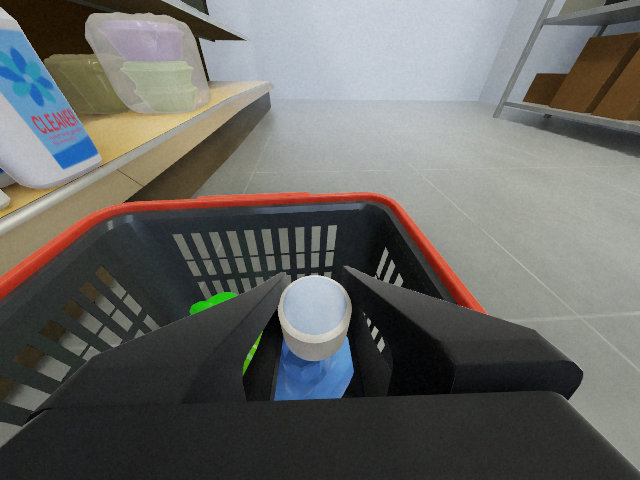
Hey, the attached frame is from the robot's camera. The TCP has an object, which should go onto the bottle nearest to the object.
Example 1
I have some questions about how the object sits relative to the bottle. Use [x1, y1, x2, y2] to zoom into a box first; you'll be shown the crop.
[240, 280, 380, 420]
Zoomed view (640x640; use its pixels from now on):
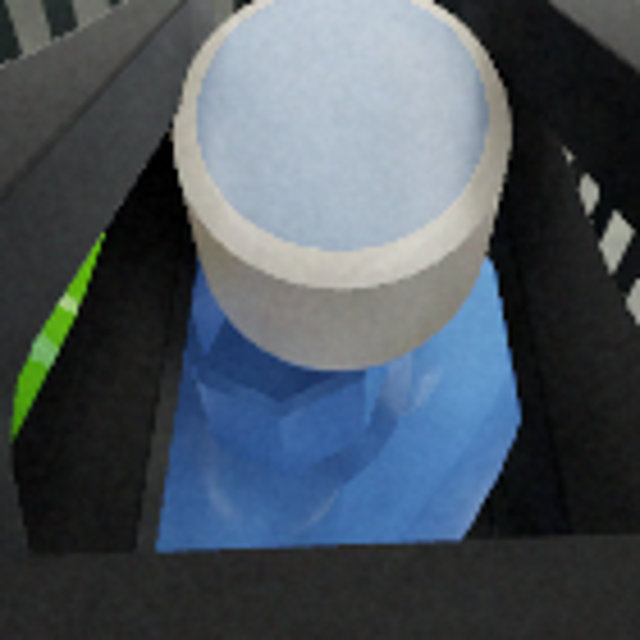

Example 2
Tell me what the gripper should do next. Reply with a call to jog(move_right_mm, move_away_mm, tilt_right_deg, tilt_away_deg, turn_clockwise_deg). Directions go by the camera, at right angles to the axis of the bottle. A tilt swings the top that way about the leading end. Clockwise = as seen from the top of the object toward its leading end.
jog(-6.7, -1.3, 0, 3, 0)
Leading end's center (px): (343, 214)
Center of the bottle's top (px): (284, 294)
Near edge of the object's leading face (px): (356, 373)
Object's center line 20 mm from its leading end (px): (342, 112)
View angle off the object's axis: 24°
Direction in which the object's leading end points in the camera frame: [-0.01, 0.73, 0.68]
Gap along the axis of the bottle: 13.9 mm
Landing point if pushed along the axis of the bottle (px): (344, 276)
